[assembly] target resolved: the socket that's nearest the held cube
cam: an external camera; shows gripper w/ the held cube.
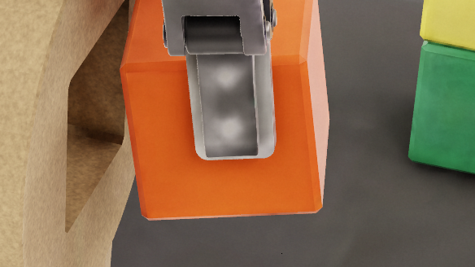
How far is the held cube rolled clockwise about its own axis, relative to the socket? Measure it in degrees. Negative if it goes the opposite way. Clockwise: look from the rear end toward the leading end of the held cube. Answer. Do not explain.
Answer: 1

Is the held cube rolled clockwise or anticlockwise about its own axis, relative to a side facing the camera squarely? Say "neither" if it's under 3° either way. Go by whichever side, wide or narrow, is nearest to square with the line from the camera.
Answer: anticlockwise

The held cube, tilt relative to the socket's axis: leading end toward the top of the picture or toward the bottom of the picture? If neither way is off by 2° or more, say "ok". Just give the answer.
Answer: down

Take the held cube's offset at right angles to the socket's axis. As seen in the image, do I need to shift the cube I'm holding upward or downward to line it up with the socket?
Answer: downward

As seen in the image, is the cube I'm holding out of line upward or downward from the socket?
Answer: upward

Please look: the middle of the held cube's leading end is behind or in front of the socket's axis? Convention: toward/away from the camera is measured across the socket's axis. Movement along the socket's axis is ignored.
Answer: in front

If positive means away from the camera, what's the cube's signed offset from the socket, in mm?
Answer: -3.9 mm

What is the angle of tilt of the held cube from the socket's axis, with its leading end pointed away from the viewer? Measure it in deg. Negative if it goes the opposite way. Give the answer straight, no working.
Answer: -5
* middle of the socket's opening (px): [97, 114]
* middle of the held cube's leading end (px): [140, 99]
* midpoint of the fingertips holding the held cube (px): [245, 111]
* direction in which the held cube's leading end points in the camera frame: [-0.99, 0.05, 0.13]
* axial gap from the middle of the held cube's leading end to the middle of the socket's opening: 12.2 mm
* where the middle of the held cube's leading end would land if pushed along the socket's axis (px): [98, 91]
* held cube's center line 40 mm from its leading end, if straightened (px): [278, 129]
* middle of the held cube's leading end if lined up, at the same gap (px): [138, 123]
